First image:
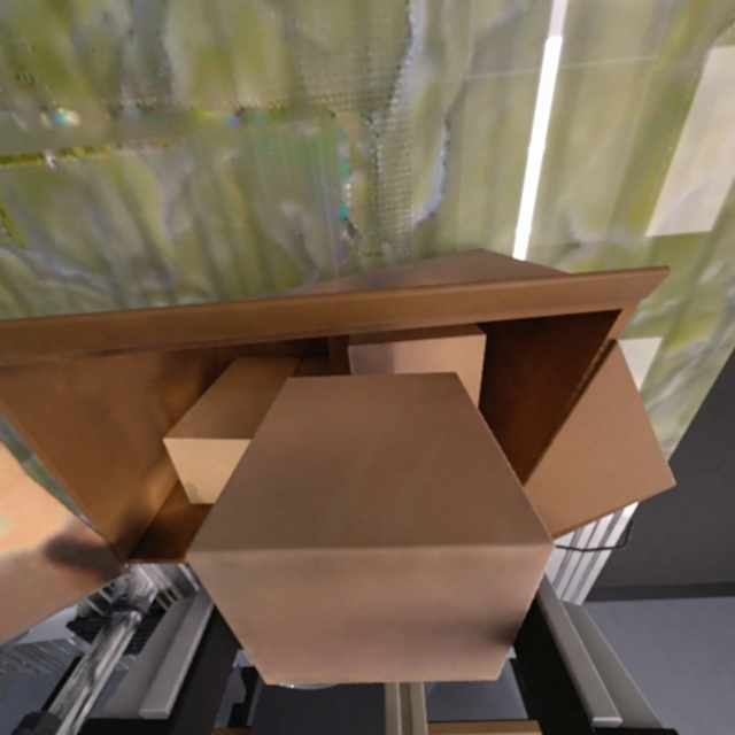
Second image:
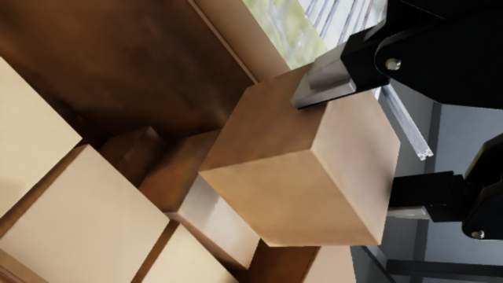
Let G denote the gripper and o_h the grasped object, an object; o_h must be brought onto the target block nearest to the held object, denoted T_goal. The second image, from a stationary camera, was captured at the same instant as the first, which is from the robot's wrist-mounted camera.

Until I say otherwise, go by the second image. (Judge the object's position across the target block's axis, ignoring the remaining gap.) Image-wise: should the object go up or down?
Up
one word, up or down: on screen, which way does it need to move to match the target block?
up
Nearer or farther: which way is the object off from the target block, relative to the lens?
Farther
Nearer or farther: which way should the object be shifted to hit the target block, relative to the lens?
Nearer
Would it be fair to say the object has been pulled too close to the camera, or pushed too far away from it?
pushed
